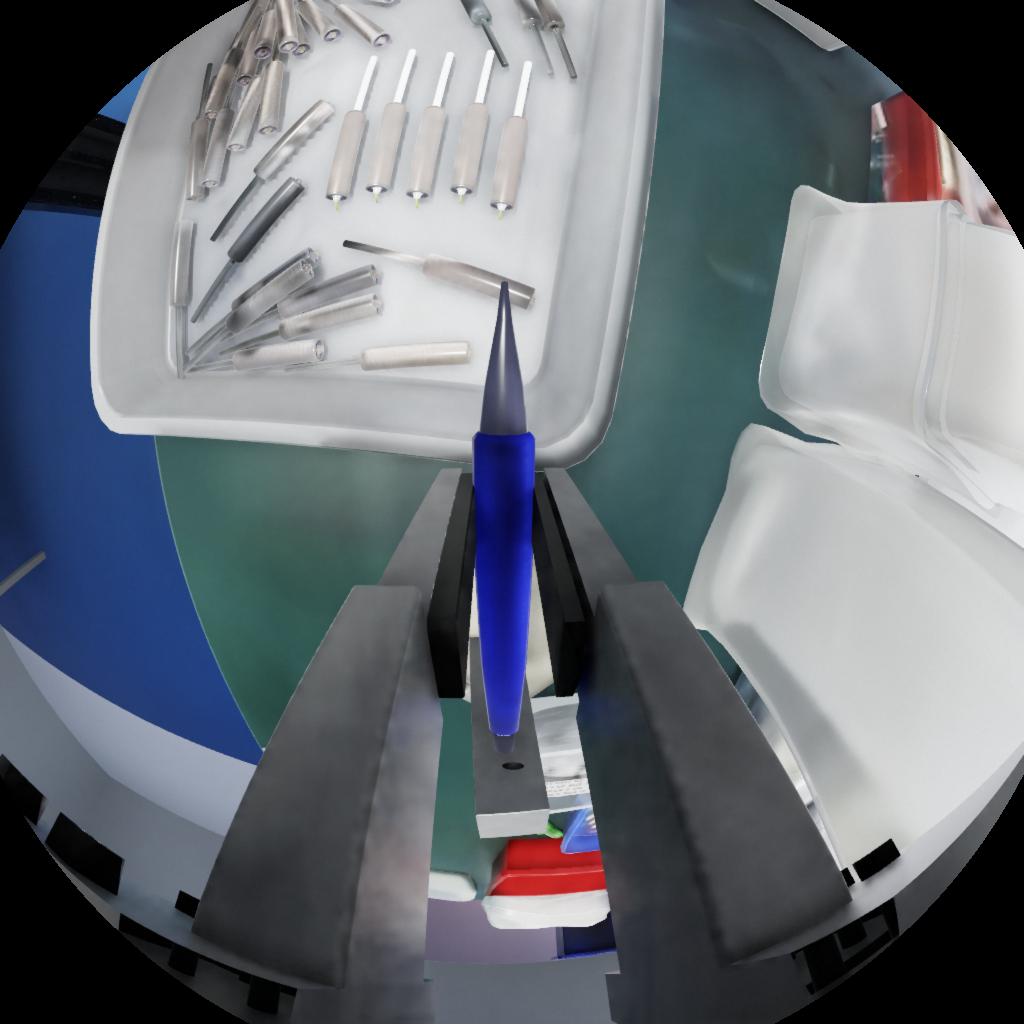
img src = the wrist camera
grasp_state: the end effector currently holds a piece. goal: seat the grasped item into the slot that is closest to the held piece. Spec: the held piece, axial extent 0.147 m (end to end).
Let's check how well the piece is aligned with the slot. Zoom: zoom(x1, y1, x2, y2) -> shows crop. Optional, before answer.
zoom(450, 690, 550, 790)
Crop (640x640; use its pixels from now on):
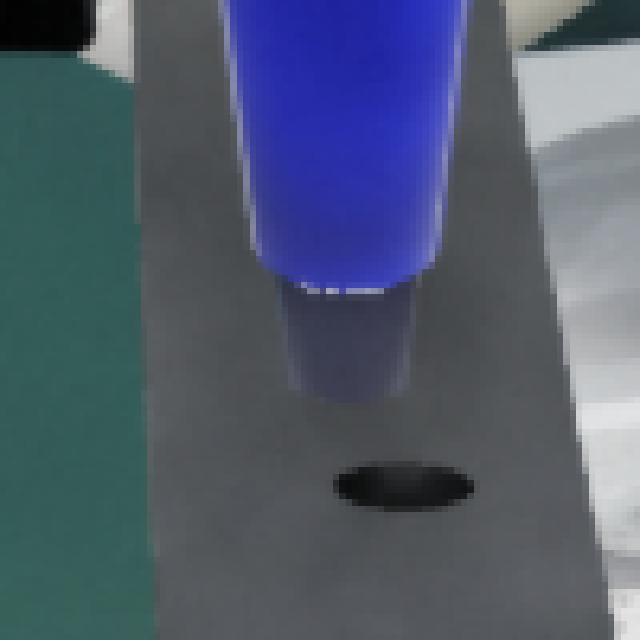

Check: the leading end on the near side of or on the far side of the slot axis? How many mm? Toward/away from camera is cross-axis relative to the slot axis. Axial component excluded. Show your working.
Leading end at (347, 396), slot at (403, 486)
Gap along the axis ≈ 10.7 mm
Pushed straight in, it lands at (349, 479)
Its miss has a component of 7.2 px to the far side
Scale that way ≈ 13.21 px/mm
Offset = 7.2 / 13.21 = 0.5 mm
Answer: far side, 0.5 mm

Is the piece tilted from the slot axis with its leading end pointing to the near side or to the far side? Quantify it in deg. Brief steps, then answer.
Leading end at (347, 396)
30 mm back along its center line: (345, 164)
If it were straight, that would be at (340, 103)
The difference has a component of 58.0 px to the near side
At about 15.26 px/mm, that's 58.0 / 15.26 = 3.8 mm
Its tail end leans asin(3.8 / 30) = 7° that way, so its leading end points to the far side
Answer: far side, 7 degrees
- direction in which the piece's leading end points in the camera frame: [-0.01, 0.85, 0.52]
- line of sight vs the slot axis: 29 degrees
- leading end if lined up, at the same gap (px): (404, 403)
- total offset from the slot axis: 3.4 mm
